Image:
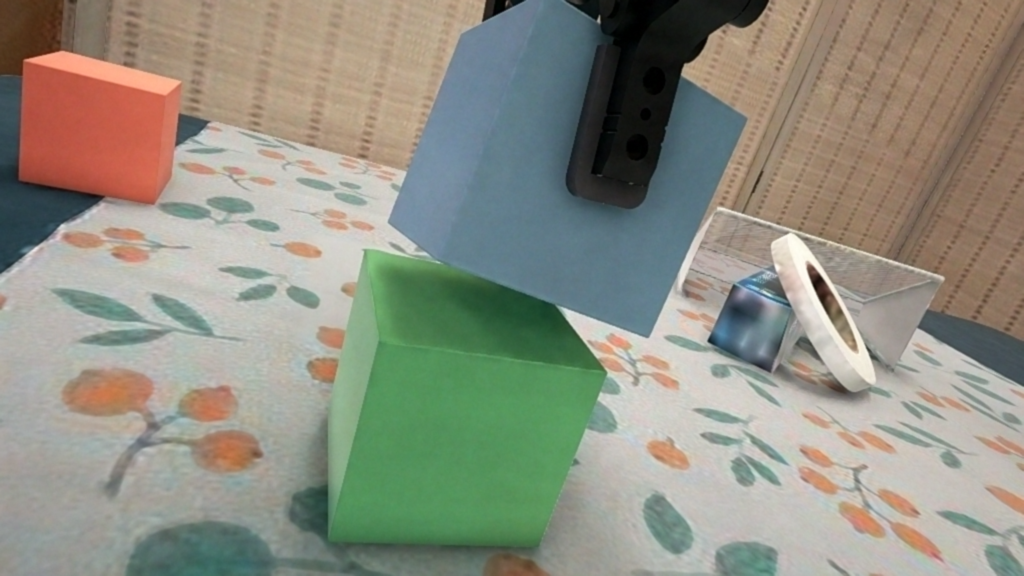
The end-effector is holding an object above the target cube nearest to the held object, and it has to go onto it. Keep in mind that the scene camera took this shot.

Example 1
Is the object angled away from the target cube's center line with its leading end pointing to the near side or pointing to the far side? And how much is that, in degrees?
near side, 14 deg
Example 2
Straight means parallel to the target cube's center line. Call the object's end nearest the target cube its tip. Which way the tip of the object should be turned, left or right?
It should be turned to the right.
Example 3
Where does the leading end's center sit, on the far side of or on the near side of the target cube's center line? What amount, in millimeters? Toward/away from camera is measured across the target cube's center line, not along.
near side, 2.3 mm
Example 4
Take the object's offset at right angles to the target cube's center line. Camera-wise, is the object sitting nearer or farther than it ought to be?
nearer
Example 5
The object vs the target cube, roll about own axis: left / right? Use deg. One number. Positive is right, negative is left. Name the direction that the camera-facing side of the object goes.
2
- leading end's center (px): (507, 276)
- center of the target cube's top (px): (476, 304)
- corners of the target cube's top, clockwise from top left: (364, 247), (539, 281), (610, 372), (377, 338)
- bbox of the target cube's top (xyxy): [364, 247, 610, 372]
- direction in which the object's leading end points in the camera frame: [-0.38, 0.92, 0.09]
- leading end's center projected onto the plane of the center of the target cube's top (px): (495, 312)
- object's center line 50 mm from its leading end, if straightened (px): (556, 123)
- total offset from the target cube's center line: 7.3 mm
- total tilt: 14 deg
